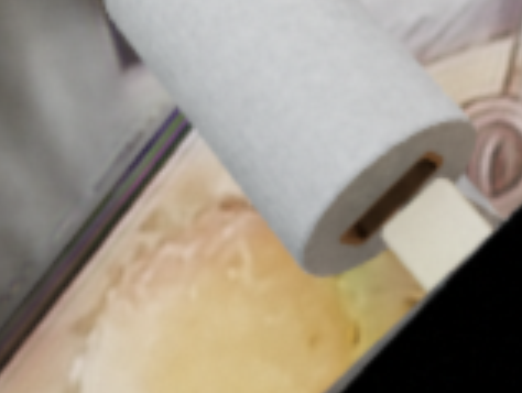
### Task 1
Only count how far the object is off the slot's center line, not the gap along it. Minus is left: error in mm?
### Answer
1.6 mm
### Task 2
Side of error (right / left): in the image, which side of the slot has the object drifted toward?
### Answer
Right
